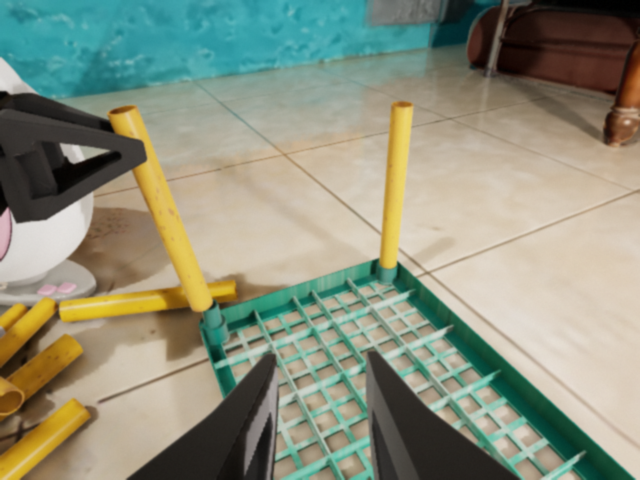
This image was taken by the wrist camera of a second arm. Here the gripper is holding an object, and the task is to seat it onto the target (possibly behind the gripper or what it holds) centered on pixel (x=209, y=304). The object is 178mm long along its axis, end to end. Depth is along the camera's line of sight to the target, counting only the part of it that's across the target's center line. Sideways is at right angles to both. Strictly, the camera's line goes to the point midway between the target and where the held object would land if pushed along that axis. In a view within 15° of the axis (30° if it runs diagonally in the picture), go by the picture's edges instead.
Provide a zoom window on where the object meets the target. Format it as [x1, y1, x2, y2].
[160, 240, 260, 340]
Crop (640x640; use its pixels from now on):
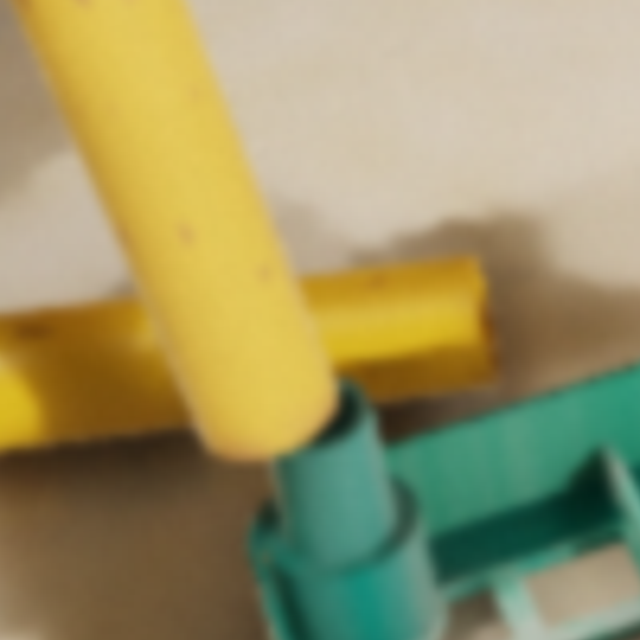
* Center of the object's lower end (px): [270, 411]
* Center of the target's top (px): [316, 413]
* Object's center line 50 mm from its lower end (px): [156, 135]
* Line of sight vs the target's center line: 49 degrees
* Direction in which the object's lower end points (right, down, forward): [0.14, 0.81, 0.57]
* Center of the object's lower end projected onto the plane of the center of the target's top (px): [277, 441]
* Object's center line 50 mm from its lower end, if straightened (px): [202, 128]

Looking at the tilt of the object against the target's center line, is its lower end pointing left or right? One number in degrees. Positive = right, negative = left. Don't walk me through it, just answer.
7

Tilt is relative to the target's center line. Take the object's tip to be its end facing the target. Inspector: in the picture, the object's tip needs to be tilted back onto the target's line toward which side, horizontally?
Left

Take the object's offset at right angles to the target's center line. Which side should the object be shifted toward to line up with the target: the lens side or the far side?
the far side

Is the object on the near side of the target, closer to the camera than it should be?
Yes
